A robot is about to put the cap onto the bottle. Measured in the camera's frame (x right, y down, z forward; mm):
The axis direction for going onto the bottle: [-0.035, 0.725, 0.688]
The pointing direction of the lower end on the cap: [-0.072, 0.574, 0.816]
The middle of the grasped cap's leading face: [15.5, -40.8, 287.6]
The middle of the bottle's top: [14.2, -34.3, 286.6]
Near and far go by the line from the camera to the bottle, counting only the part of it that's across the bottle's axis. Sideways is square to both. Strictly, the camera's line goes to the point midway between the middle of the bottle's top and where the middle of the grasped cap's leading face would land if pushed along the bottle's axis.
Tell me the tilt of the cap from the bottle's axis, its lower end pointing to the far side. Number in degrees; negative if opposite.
11
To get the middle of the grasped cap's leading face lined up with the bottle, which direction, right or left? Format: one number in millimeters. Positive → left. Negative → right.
0.7
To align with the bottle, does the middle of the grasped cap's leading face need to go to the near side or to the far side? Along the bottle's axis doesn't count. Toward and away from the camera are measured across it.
near side
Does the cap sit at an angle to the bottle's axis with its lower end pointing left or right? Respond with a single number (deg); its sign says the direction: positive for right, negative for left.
-3
